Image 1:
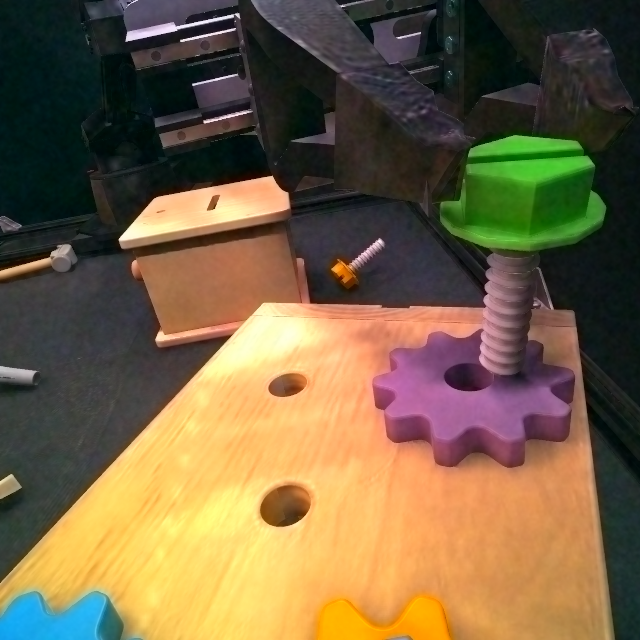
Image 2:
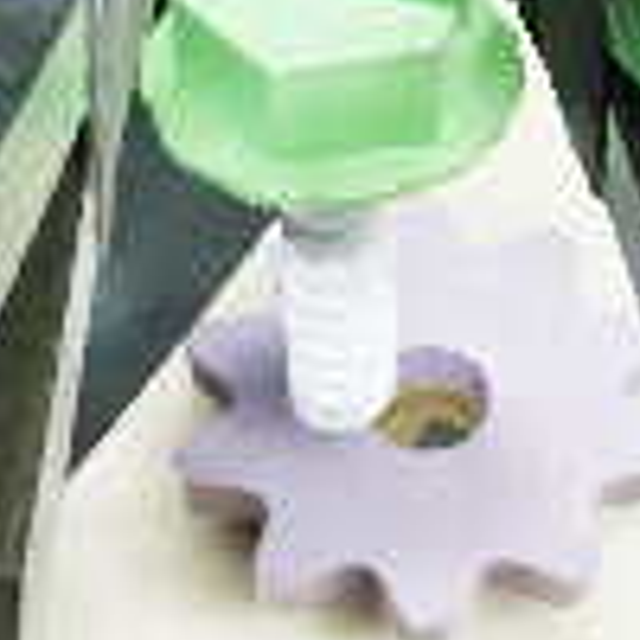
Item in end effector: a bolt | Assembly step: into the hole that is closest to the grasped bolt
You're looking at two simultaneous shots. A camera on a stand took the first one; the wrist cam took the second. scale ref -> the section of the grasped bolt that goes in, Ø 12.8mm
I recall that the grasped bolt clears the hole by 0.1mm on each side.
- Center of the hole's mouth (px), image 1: (468, 376)
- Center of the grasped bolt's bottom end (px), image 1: (499, 364)
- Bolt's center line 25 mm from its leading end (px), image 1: (507, 291)
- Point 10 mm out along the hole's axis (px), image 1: (467, 346)
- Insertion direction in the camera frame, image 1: [0.16, 0.87, 0.47]
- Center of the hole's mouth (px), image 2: (427, 396)
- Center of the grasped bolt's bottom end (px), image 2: (341, 393)
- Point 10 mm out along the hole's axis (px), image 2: (429, 353)
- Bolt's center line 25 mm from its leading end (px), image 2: (337, 243)
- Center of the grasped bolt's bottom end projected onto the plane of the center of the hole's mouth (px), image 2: (341, 399)
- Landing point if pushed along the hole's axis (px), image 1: (499, 368)
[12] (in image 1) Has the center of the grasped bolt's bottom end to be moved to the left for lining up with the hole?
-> Yes
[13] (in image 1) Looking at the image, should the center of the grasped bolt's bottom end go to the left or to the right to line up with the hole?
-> Left
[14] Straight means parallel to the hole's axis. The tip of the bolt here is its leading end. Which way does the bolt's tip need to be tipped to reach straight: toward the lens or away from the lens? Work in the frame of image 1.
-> Toward the lens, by 8°.
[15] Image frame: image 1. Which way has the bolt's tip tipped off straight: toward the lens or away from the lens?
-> Away from the lens, by 8°.
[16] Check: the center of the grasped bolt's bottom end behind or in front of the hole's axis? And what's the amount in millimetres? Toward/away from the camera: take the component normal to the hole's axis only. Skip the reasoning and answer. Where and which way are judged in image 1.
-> Behind, 3.9 mm
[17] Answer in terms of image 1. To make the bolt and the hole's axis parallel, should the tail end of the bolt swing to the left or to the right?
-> Left
